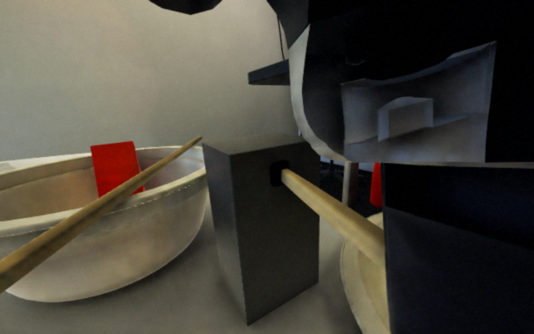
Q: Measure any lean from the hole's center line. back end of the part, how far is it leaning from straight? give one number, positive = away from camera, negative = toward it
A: -12°
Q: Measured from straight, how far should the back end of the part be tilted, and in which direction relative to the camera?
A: 12°, away from the camera
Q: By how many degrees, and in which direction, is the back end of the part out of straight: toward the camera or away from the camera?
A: 12°, toward the camera
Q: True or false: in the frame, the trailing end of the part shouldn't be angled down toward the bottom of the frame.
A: True
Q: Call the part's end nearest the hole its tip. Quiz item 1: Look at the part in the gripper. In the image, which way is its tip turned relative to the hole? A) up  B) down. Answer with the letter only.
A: A
